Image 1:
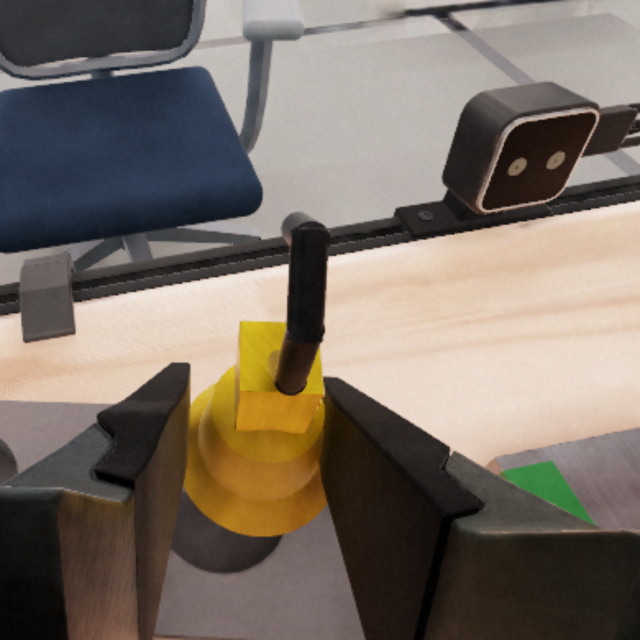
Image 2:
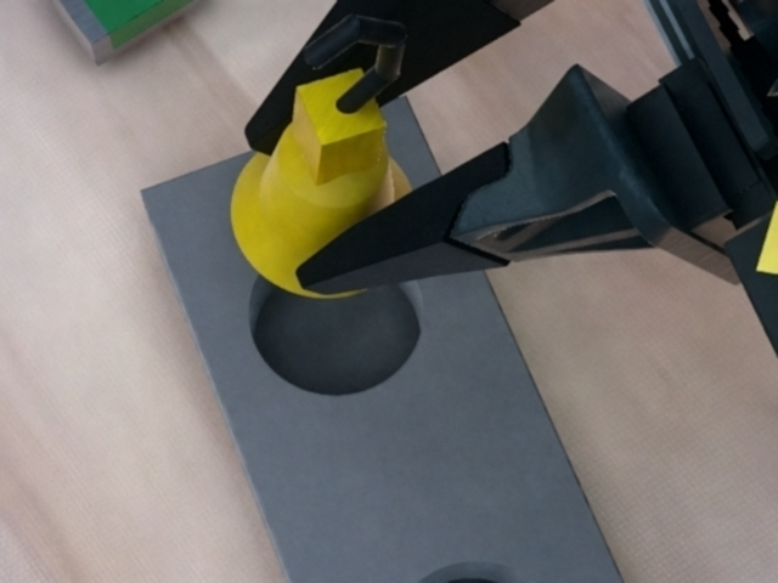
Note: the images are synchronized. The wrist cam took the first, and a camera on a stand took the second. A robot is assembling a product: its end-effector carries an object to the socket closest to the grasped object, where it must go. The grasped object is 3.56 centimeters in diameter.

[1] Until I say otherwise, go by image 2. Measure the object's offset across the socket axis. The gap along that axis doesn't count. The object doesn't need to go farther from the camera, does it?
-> No, it doesn't.
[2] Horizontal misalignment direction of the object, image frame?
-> left
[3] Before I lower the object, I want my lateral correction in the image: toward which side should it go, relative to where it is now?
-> The right.
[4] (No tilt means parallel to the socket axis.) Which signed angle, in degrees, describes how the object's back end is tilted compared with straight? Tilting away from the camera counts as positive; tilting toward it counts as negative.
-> +3°
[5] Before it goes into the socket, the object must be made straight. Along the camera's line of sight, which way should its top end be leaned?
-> Toward the camera
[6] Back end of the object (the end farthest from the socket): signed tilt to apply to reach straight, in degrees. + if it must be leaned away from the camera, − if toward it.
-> -3°
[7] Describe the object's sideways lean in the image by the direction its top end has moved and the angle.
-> Right, 5°
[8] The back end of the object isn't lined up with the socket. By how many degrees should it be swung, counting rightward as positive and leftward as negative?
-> -5°
